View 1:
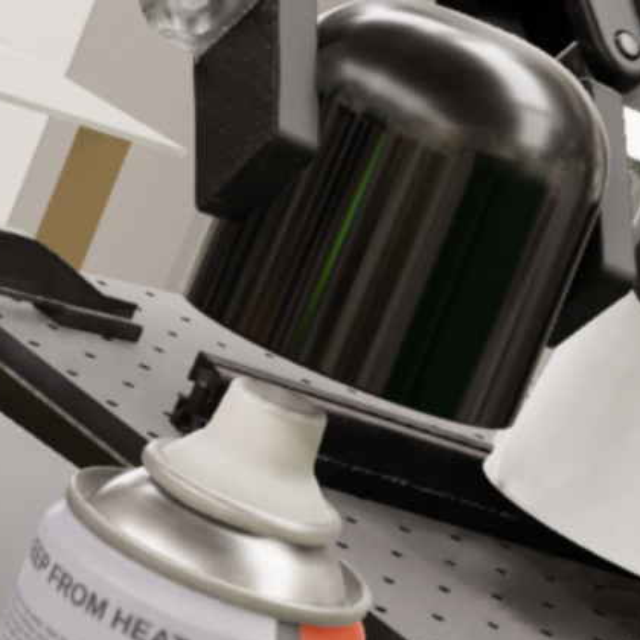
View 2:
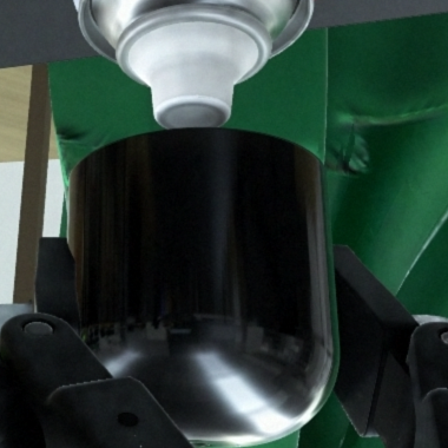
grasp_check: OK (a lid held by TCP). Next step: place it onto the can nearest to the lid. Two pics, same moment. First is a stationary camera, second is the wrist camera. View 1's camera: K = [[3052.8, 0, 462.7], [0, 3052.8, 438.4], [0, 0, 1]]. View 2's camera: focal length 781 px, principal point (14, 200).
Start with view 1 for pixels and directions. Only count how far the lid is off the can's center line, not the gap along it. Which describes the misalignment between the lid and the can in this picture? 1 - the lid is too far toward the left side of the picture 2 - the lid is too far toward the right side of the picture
2
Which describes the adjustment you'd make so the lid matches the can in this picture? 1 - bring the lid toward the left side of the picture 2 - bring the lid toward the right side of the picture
1
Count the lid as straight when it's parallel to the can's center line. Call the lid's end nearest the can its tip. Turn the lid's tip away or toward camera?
away
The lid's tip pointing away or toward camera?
toward
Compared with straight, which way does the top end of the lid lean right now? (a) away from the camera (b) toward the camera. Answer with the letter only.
a
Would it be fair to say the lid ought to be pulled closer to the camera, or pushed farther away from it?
pushed
